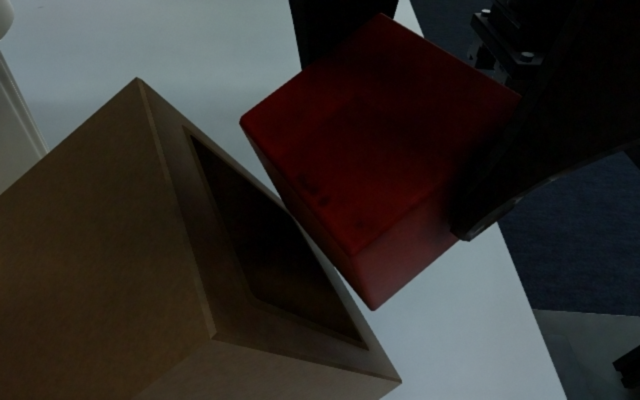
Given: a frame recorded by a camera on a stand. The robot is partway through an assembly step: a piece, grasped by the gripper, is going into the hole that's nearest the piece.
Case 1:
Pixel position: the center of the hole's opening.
(279, 242)

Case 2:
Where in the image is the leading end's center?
(306, 223)

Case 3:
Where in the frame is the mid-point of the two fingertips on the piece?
(396, 147)

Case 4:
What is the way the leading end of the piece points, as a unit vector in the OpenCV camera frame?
[-0.79, 0.60, -0.14]

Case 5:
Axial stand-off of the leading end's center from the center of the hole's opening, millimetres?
8.6 mm

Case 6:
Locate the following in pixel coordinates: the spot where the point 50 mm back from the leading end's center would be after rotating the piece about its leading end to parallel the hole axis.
(454, 109)

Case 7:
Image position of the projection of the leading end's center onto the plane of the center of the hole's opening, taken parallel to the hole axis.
(282, 242)

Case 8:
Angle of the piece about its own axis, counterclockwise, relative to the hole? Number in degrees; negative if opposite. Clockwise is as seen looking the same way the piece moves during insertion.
+8.5

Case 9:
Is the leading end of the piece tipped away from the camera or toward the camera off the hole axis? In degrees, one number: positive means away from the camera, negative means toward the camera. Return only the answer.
-13.4

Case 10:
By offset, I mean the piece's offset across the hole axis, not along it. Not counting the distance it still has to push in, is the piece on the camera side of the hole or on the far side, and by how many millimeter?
On the far side, 2.4 mm.

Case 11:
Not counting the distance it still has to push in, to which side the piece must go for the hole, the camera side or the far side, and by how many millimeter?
To the camera side, 2.4 mm.

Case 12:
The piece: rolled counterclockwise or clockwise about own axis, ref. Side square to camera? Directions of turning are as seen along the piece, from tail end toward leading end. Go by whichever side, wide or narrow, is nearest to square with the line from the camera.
clockwise
